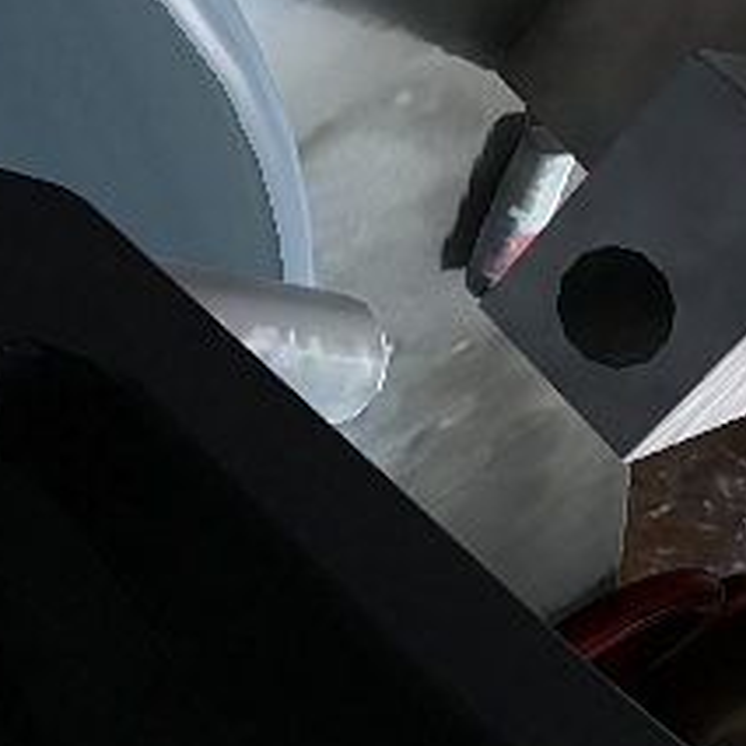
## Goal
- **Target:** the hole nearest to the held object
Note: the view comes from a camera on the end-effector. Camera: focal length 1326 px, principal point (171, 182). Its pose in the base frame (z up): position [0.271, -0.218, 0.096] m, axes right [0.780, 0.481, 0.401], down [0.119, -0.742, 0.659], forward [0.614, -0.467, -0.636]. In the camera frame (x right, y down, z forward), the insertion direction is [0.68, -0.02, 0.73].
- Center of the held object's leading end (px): (352, 360)
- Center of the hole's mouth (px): (614, 307)
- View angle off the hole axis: 25°
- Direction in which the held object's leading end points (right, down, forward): [0.78, 0.18, 0.59]

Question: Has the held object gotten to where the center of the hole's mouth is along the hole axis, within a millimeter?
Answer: No
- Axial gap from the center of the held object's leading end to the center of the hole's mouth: 34.4 mm
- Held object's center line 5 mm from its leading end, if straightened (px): (299, 371)
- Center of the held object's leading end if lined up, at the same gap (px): (352, 359)
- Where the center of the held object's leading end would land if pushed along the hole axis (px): (613, 307)

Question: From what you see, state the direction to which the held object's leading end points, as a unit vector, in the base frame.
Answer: [1.00, -0.03, 0.05]

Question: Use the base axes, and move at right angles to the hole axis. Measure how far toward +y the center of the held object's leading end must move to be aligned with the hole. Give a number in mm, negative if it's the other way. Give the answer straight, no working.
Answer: 0.1

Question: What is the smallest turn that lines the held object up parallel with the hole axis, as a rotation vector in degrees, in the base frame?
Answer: [0, 15, 2]

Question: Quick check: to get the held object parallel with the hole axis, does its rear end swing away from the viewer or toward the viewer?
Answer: Toward

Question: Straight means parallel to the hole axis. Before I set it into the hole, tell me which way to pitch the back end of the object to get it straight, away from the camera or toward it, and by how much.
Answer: Toward the camera by 7°

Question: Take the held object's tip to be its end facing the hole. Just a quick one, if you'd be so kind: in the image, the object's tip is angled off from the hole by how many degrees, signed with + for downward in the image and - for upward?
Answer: +13°

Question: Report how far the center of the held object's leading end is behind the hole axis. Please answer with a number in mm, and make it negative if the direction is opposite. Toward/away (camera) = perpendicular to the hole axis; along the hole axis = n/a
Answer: 0.1
